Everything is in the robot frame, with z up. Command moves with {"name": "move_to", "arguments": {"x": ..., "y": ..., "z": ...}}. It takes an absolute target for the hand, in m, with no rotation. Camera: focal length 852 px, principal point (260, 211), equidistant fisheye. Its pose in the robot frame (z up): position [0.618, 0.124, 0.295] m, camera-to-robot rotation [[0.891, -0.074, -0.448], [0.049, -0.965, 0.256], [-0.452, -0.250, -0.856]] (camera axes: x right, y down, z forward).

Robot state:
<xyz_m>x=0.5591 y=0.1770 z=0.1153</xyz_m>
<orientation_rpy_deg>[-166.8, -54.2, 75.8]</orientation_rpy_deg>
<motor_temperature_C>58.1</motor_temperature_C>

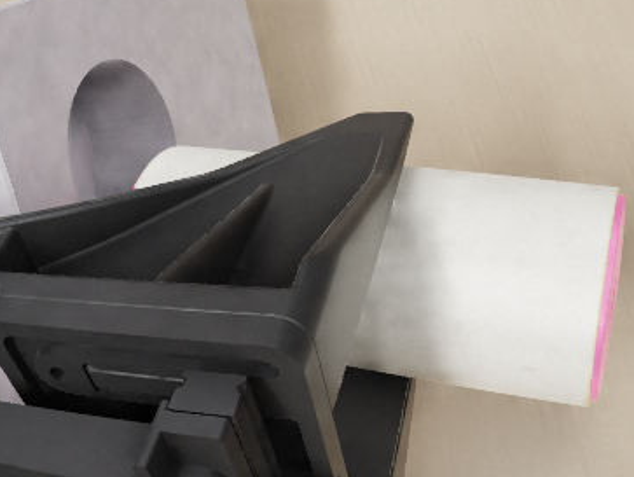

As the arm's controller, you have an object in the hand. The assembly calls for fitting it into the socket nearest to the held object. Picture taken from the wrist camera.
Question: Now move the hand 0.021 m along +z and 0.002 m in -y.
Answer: {"name": "move_to", "arguments": {"x": 0.5591, "y": 0.1750, "z": 0.1363}}
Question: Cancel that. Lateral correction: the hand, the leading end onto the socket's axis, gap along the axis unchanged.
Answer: {"name": "move_to", "arguments": {"x": 0.5591, "y": 0.2003, "z": 0.1138}}
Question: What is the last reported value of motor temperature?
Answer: 58.1 C
